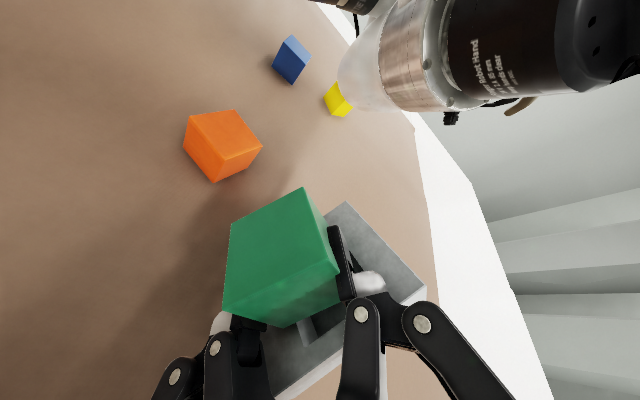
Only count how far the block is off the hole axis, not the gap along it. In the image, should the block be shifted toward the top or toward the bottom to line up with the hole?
Toward the bottom

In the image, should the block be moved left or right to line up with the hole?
Right

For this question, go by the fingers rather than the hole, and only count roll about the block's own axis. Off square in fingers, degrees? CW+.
-9°

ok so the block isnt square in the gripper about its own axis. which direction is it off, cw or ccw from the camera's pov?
ccw

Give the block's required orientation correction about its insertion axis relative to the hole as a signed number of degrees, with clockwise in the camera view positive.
-10°
